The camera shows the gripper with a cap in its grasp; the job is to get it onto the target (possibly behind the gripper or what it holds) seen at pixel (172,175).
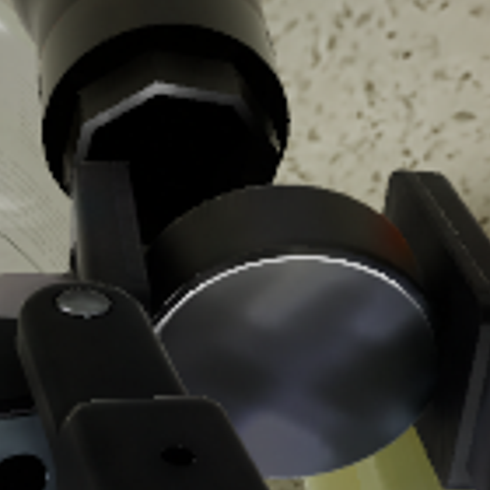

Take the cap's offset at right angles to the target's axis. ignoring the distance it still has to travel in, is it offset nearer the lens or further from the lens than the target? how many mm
further from the lens, 5.0 mm
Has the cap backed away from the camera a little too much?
Yes
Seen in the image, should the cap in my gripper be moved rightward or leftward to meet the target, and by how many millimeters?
Leftward, 8.5 mm
